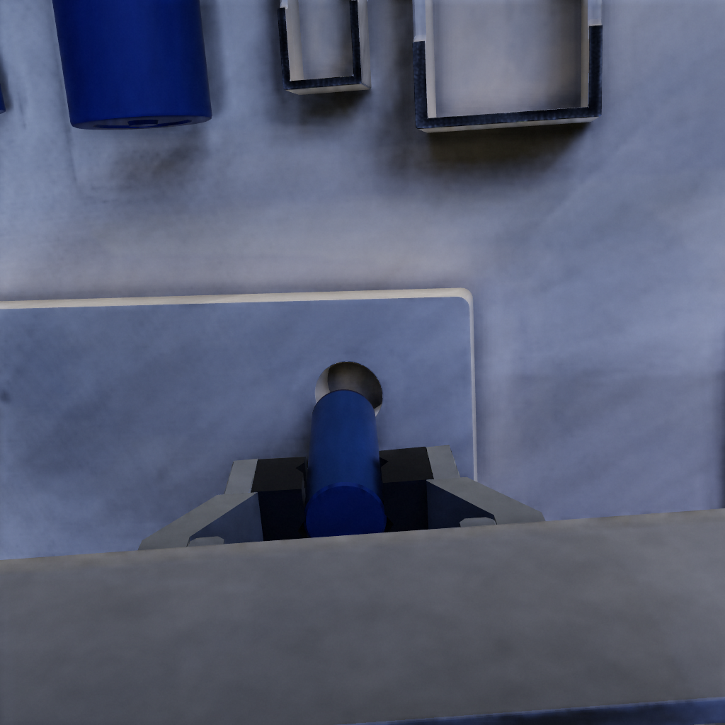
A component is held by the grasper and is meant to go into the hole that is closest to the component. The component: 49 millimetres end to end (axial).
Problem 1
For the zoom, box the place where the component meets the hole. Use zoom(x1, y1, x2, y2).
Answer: zoom(190, 290, 440, 540)
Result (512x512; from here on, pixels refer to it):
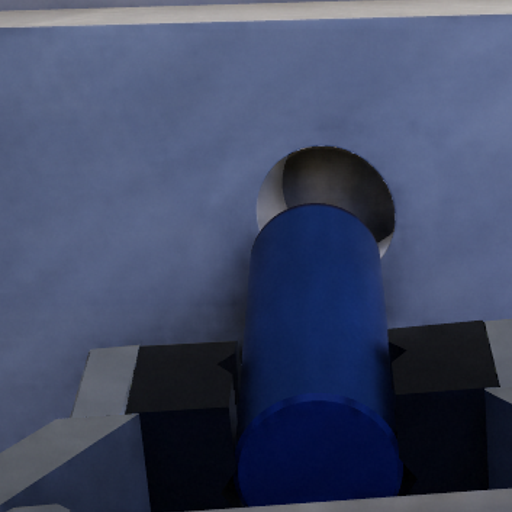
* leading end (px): (315, 262)
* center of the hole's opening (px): (325, 214)
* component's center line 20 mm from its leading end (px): (316, 334)
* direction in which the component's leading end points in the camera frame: [-0.03, -0.32, 0.95]
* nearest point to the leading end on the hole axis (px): (315, 227)
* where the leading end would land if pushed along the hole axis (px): (324, 248)

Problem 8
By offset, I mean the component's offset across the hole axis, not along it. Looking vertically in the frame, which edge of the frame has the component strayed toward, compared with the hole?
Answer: The bottom edge

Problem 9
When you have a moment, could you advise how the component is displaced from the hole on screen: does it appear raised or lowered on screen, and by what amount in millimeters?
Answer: Lowered, 4.4 mm

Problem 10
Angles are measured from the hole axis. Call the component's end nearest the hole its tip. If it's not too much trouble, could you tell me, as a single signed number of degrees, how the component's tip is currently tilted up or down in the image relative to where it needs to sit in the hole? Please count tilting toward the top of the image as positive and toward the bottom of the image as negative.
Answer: +5°

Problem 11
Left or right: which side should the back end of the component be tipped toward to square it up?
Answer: Left

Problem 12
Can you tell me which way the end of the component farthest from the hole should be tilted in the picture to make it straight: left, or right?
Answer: Left
